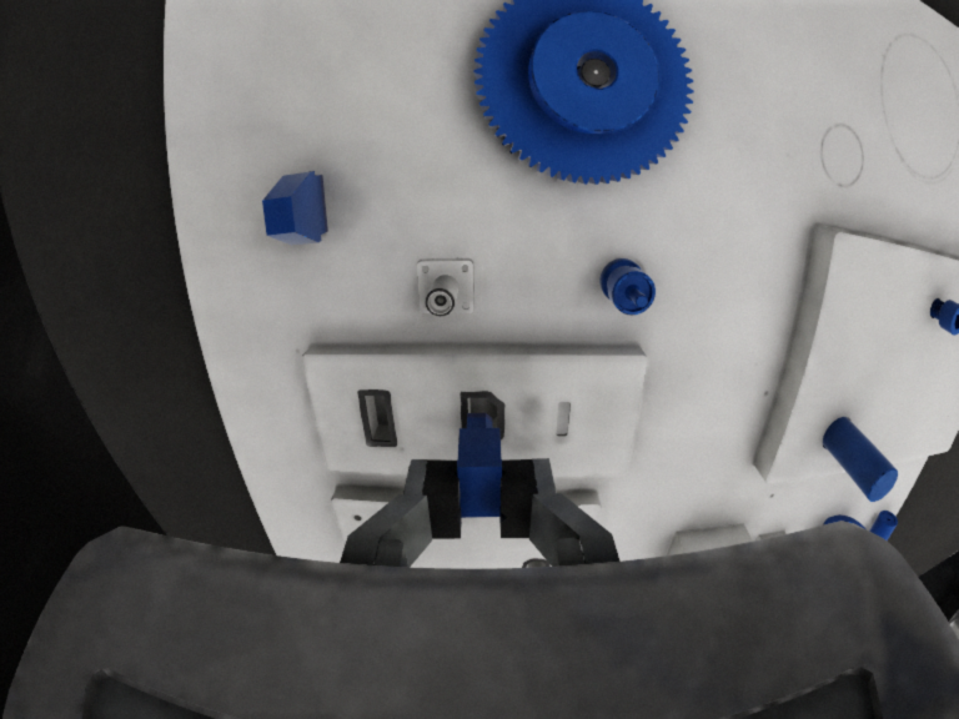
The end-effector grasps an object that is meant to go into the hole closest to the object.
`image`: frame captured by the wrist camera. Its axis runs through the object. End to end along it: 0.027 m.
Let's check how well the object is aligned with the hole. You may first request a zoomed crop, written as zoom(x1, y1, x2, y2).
zoom(370, 360, 540, 530)
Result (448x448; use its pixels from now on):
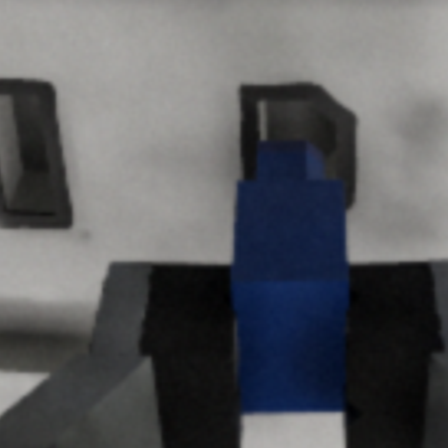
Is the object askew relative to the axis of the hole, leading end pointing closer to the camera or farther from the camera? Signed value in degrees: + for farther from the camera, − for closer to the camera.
-4
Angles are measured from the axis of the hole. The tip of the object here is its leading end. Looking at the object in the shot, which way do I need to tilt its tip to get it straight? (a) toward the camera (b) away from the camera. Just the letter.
b
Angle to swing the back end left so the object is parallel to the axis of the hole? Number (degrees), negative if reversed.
+3
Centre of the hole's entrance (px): (298, 161)
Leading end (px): (292, 193)
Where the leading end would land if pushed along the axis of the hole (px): (294, 162)
